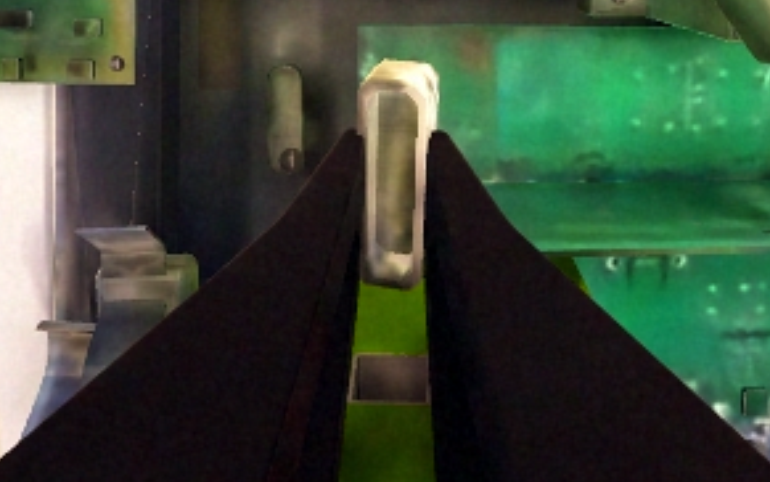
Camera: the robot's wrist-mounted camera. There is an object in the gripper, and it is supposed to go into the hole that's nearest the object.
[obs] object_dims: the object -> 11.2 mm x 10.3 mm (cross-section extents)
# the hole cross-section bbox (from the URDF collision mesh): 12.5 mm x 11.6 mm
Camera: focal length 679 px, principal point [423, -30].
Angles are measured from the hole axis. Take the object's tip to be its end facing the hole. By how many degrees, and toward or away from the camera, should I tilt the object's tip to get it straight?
9 degrees, toward the camera.
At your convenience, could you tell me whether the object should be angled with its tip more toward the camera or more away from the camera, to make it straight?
Toward
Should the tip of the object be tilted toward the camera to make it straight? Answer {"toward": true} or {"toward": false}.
{"toward": true}
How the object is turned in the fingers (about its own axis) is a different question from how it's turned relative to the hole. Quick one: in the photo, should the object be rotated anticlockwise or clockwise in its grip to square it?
It should be rotated anticlockwise in its grip.
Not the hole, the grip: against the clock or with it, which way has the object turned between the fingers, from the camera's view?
with
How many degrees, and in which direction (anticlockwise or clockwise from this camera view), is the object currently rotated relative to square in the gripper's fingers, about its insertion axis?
13°, clockwise
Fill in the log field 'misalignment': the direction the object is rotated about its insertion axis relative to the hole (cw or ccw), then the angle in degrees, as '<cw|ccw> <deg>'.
cw 11
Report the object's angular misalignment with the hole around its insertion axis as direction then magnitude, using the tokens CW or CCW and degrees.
CW 11
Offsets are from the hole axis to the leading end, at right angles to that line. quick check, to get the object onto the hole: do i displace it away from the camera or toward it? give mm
toward the camera, 4 mm
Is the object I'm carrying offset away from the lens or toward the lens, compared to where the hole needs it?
It's offset away from the lens.
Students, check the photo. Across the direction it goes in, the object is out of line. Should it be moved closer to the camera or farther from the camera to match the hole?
Closer
